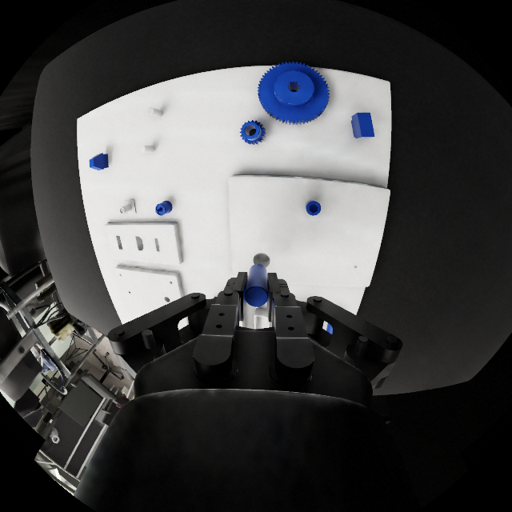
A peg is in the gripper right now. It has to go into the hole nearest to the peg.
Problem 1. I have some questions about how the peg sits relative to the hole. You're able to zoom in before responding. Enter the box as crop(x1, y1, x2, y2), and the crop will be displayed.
crop(220, 220, 320, 320)
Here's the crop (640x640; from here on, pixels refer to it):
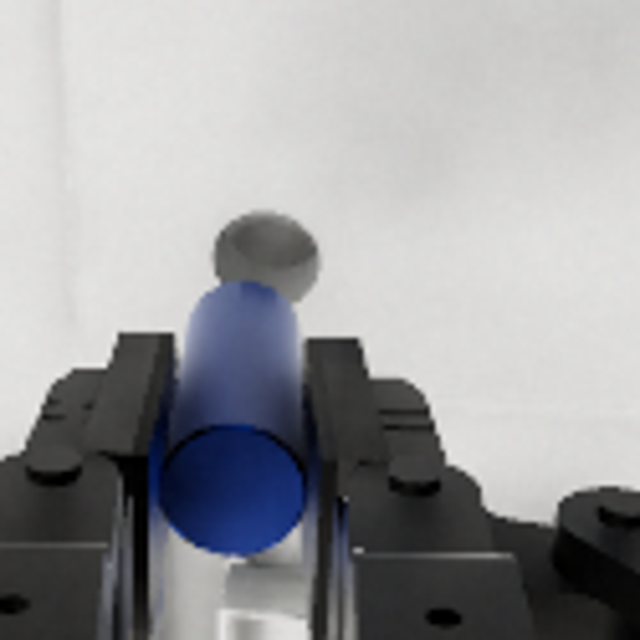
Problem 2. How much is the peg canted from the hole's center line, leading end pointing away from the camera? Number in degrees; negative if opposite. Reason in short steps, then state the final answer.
If it were straight, the peg would be seen about 31° from end-on
It's seen about 20° from end-on
Its rear end leans 31 - 20 = 11° nearer to the camera, so its leading end points further from the camera
Answer: 11
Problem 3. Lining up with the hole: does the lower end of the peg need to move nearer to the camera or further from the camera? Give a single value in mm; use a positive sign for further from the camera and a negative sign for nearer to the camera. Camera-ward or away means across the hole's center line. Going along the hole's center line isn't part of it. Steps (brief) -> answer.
Leading end at [243, 333], hole at [266, 260]
Gap along the axis ≈ 22.3 mm
Pushed straight in, it lands at [262, 262]
Its miss has a component of 2.1 px further from the camera
Scale that way ≈ 5.71 px/mm
Offset = 2.1 / 5.71 = 0.4 mm
Answer: -0.4
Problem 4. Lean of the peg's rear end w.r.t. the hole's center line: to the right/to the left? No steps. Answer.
right
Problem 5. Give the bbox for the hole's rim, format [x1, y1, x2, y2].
[212, 211, 320, 308]
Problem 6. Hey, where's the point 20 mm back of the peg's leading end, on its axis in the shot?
[239, 388]
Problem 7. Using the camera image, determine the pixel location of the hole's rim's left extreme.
[213, 246]
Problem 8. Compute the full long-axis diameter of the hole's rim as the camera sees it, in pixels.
109
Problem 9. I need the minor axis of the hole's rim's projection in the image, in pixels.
95
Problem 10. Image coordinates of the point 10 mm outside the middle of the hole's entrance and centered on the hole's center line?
[258, 291]
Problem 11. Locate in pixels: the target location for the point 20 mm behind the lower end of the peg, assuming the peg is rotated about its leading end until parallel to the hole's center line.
[222, 411]
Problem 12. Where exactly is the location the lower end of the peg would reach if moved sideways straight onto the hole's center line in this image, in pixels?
[247, 332]
